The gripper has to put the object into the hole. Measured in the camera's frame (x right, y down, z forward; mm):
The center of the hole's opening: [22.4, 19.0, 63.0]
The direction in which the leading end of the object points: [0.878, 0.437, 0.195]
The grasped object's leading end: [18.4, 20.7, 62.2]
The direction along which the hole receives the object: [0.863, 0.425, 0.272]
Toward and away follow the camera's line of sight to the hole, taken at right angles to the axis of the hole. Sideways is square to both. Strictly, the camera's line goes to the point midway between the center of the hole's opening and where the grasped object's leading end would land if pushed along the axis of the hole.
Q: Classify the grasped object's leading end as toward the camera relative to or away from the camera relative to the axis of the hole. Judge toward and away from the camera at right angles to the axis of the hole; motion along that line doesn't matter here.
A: away
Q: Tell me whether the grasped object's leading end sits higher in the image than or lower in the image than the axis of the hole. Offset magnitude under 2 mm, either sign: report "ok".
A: lower
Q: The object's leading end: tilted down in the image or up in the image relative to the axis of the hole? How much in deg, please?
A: down, 1°
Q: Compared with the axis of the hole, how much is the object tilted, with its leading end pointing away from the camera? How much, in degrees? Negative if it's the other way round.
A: -4
